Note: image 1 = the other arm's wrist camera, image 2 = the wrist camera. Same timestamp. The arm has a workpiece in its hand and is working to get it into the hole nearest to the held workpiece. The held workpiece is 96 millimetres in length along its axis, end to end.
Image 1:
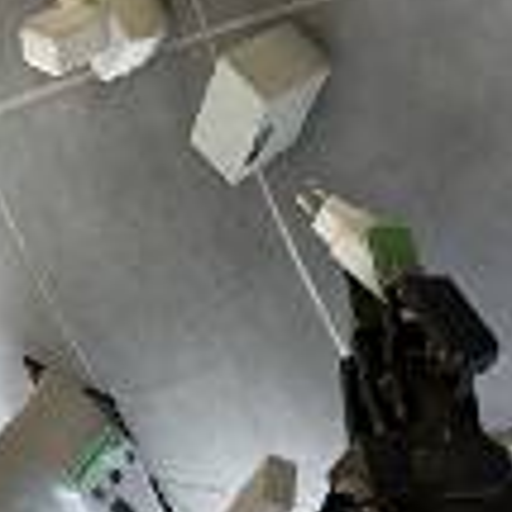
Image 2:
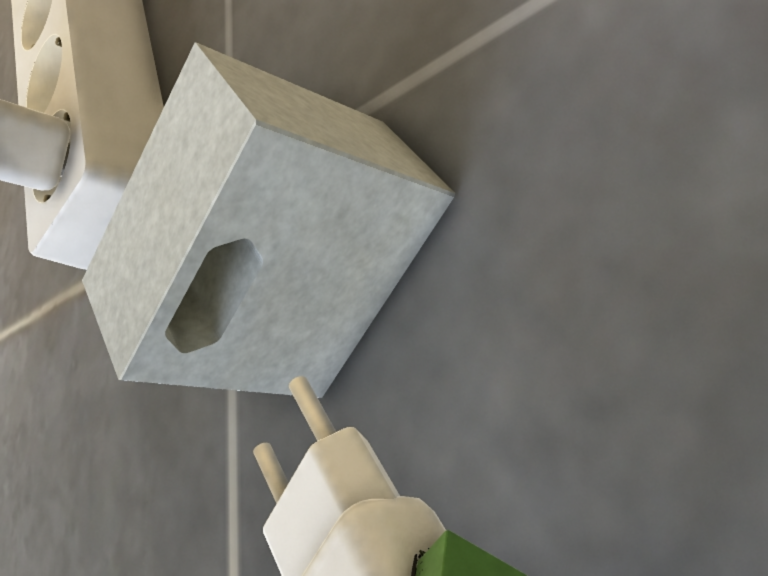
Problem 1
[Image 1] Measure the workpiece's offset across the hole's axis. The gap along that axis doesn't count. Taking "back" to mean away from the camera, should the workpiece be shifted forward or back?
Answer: forward
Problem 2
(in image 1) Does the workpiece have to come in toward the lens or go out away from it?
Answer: in
